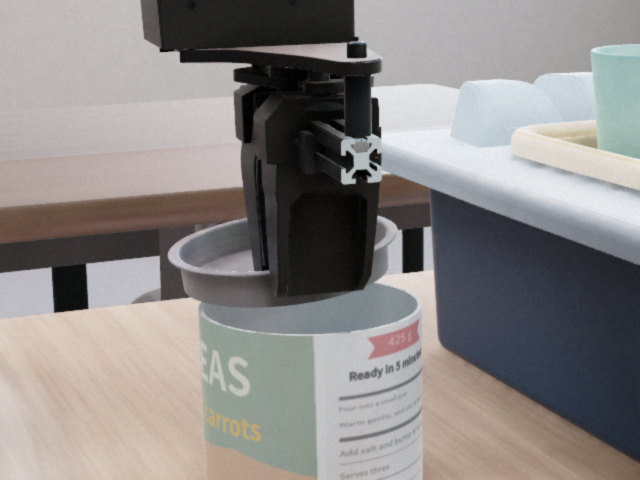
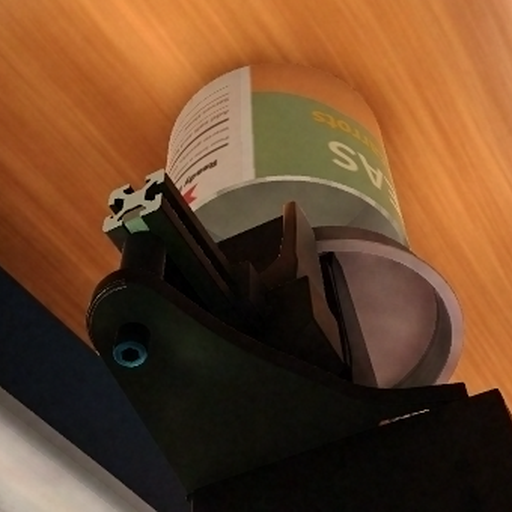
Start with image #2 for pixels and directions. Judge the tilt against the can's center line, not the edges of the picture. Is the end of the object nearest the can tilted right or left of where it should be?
left

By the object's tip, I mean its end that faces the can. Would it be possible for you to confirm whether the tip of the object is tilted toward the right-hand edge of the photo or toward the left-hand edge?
It is tilted toward the left-hand edge.

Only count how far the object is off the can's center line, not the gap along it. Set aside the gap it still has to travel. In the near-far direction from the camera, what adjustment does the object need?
Move it nearer the camera.

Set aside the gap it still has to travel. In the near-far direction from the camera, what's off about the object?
It's too far from the camera.

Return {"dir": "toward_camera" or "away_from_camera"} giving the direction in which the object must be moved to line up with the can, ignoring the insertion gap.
{"dir": "toward_camera"}

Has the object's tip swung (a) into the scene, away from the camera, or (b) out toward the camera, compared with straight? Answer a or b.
a

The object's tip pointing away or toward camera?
away

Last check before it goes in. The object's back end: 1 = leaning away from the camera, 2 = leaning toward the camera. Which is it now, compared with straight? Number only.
2

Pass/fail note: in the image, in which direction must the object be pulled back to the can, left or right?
Left

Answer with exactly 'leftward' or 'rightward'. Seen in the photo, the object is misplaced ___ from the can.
rightward
